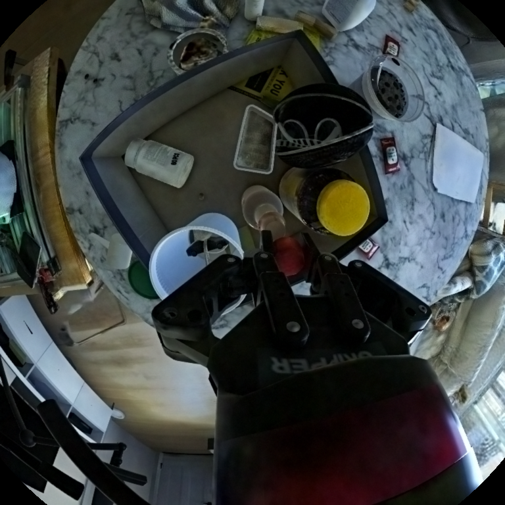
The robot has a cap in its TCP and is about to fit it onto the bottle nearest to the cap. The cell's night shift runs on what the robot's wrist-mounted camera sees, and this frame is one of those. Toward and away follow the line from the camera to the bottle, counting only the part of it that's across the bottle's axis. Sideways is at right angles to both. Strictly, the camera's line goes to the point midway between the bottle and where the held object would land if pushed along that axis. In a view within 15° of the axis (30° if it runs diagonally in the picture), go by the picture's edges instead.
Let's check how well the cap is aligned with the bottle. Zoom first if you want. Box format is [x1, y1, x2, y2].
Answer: [230, 180, 330, 280]
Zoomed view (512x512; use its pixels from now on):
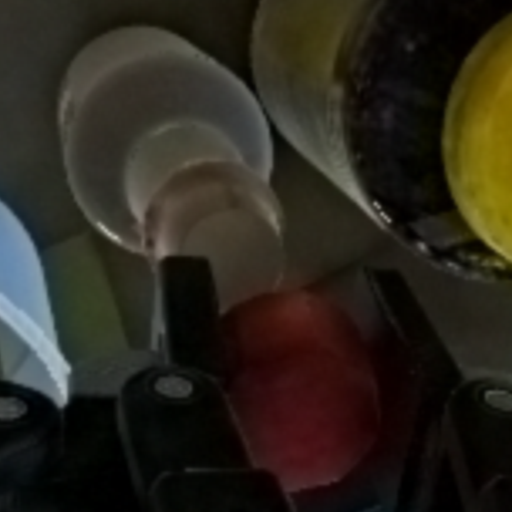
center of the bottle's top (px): (231, 261)
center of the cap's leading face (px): (280, 362)
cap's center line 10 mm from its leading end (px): (290, 404)
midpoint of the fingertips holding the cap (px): (271, 320)
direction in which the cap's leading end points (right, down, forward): [-0.02, -0.58, 0.81]
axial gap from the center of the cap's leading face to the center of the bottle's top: 29.8 mm
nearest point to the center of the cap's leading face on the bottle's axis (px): (265, 321)
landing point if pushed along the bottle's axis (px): (245, 297)
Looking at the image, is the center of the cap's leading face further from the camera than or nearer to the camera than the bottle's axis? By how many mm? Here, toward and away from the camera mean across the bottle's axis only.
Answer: further, 6.7 mm
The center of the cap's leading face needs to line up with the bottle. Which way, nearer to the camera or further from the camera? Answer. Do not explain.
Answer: nearer
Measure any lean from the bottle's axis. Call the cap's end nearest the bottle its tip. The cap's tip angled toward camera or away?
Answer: toward
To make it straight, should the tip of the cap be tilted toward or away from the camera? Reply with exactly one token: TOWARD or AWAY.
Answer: AWAY
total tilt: 14°
